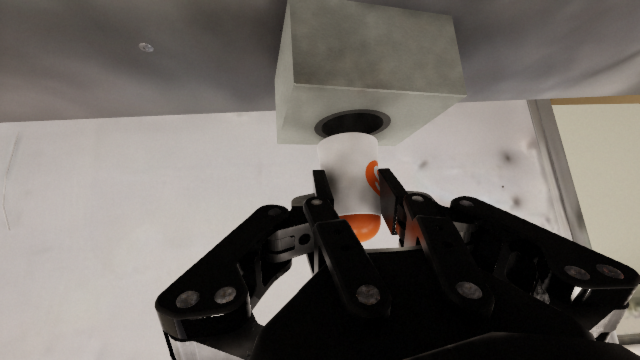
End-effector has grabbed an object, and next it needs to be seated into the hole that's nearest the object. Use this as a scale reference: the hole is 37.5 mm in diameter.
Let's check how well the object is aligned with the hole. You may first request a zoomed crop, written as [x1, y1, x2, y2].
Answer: [270, 100, 430, 260]
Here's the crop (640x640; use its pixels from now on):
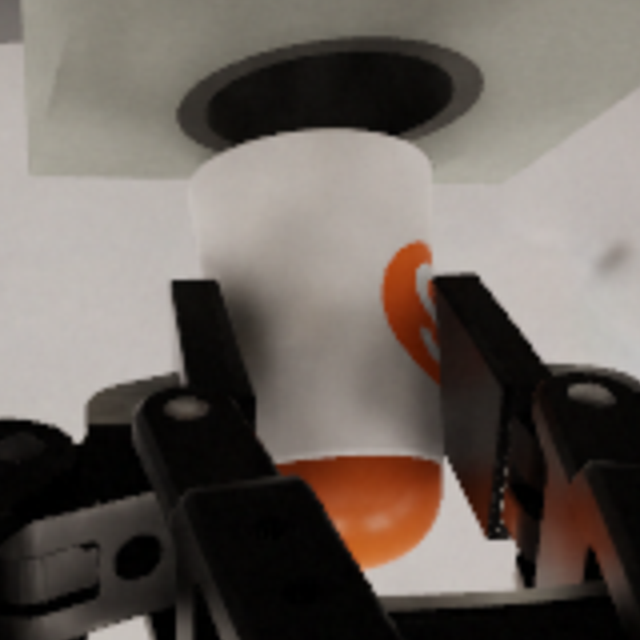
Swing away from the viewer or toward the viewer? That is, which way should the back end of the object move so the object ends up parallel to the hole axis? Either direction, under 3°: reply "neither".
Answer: away
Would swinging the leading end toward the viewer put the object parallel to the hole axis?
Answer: yes
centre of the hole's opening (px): (328, 107)
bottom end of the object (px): (308, 185)
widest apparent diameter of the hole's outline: 251 px
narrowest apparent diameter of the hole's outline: 97 px
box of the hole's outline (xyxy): [204, 51, 454, 152]
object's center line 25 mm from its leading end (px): (322, 343)
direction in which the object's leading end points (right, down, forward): [-0.05, -0.95, 0.31]
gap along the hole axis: 11.4 mm
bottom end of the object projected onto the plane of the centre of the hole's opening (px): (301, 114)
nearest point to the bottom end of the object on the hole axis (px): (335, 178)
